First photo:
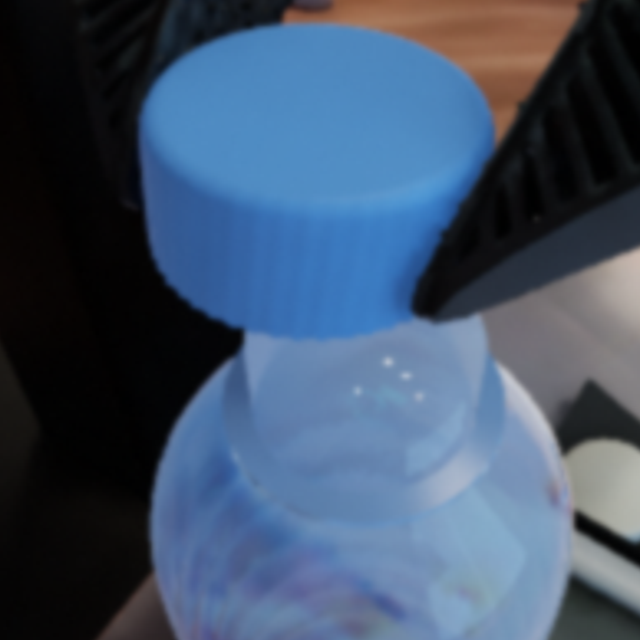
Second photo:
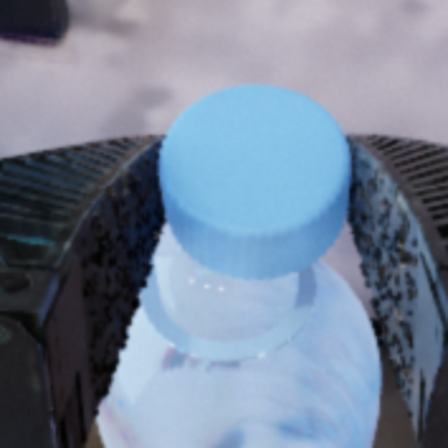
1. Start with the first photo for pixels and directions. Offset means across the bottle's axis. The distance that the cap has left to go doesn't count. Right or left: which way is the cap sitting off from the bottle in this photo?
left
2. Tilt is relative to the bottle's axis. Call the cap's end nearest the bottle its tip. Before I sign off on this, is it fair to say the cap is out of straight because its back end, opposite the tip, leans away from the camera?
Yes
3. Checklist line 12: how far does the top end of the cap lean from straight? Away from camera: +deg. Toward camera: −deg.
6°
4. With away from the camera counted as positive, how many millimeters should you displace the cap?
-2.5 mm
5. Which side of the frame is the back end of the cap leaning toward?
Right
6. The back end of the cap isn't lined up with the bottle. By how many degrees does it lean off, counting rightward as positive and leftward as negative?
+3°
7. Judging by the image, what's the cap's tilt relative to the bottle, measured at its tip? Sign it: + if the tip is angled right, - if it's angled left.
-3°
